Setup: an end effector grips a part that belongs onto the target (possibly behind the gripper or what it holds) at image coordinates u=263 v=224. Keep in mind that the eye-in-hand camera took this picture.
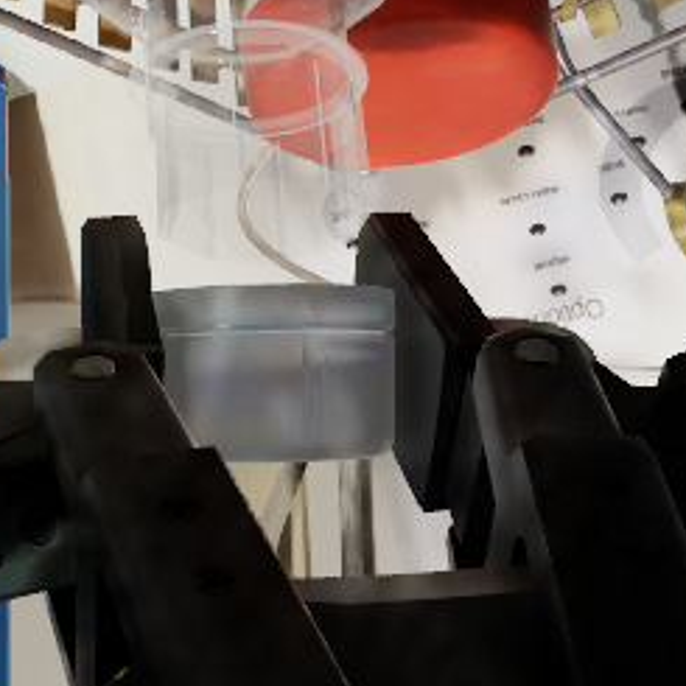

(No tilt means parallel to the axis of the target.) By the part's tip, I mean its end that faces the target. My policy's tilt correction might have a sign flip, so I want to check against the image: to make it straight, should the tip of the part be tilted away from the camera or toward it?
The tip should be tilted away from the camera.
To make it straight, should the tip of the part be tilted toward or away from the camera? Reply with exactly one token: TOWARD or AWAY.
AWAY
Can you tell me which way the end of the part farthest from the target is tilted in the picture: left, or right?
Left
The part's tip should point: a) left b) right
a
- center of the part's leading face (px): (265, 294)
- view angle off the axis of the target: 67.0 deg
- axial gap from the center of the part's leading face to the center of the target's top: 8.4 mm
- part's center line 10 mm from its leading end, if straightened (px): (270, 374)
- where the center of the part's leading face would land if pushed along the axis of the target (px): (261, 229)
